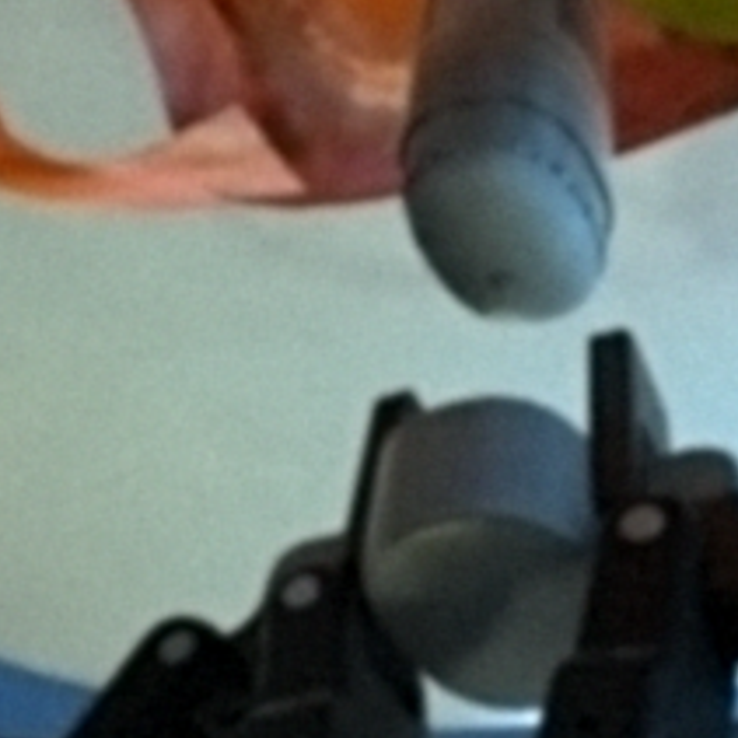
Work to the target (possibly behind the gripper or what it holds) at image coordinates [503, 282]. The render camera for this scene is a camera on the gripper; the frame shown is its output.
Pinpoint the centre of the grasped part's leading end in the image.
(509, 510)
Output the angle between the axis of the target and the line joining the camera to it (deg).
52
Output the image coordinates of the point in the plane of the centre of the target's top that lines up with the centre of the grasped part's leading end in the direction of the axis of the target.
(518, 315)
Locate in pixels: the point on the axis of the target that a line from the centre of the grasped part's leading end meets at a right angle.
(493, 482)
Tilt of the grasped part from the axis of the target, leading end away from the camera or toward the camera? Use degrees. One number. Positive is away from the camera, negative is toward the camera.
+17
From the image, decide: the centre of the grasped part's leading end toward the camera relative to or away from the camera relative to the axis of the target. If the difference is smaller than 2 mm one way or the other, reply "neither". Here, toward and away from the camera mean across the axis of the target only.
Away
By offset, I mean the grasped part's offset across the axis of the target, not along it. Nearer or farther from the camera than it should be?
farther
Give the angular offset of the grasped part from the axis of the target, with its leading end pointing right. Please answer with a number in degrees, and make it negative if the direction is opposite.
0
